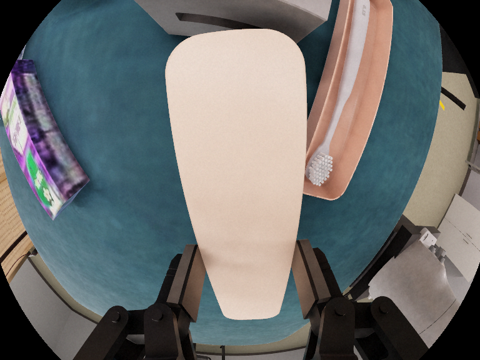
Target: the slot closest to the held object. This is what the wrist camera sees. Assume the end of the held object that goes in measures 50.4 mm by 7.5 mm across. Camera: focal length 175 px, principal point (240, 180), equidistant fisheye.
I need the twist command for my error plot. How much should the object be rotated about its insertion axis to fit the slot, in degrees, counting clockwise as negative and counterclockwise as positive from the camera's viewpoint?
-4°

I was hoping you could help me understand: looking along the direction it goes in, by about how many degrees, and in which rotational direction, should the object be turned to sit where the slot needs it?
4° clockwise

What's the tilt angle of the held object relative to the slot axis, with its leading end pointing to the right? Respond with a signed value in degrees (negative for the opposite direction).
-20

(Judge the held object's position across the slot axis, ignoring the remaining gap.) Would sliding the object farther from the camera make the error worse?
No

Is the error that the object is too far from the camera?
No

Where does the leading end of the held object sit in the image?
(231, 32)

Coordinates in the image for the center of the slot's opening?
(225, 23)

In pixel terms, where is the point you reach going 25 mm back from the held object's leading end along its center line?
(236, 95)

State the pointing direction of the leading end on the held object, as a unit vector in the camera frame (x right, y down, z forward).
[-0.07, -0.91, -0.41]

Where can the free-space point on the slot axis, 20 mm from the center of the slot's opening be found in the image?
(214, 55)

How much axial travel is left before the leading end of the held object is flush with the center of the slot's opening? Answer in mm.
16.2 mm

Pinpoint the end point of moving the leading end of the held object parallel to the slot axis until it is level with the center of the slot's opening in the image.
(243, 1)
